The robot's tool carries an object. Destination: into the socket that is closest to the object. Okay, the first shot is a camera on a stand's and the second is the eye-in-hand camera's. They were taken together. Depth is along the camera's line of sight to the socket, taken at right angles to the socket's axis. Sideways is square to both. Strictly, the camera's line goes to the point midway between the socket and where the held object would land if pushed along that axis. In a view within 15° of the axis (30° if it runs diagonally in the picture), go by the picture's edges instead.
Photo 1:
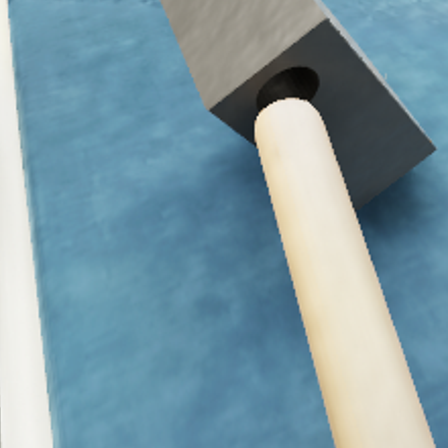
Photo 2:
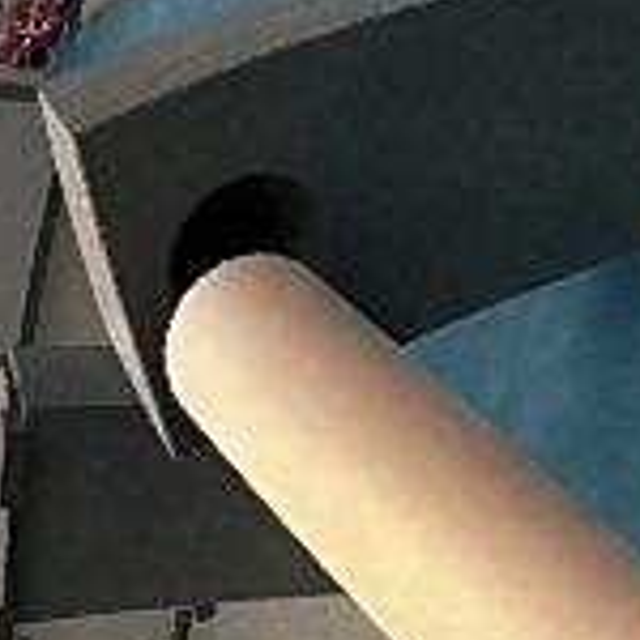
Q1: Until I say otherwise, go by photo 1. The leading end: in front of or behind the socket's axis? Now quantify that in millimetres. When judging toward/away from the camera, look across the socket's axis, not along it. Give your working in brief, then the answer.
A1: Photo 1: leading end at (282, 108), socket at (288, 92)
Photo 2: leading end at (225, 317), socket at (250, 260)
Let g be the gap along the axis, d the offset away from photo 1's camera, and s the offset to the right in photo 1
s ≈ -2.8 mm
In photo 1 it looks 2.3 mm out along the axis: 0.79 g + 0.62 d + 0.01 s = 2.3
In photo 2 it looks 4.8 mm across the axis (down is positive): -0.78 d - 0.63 s = 4.8
Solving: g = 6.0 mm, d = -3.9 mm
Final answer: 3.9 mm in front
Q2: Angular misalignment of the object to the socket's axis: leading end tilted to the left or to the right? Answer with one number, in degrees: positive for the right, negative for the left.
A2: 12
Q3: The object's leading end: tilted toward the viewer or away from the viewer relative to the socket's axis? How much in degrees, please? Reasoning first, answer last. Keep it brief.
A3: If it were straight, the object would be seen about 53° from end-on
It's seen about 64° from end-on
Its tail end leans 64 - 53 = 11° away from the viewer, so its leading end points toward the viewer
Final answer: 11° toward
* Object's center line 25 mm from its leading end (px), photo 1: (315, 225)
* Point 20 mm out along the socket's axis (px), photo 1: (327, 161)
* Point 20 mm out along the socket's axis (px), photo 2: (310, 317)
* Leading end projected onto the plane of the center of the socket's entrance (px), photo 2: (211, 300)
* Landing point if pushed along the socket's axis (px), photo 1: (271, 89)
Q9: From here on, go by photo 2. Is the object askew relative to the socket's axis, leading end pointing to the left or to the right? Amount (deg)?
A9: 4° left
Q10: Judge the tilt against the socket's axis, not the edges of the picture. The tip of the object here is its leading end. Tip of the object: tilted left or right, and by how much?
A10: Left by 4°
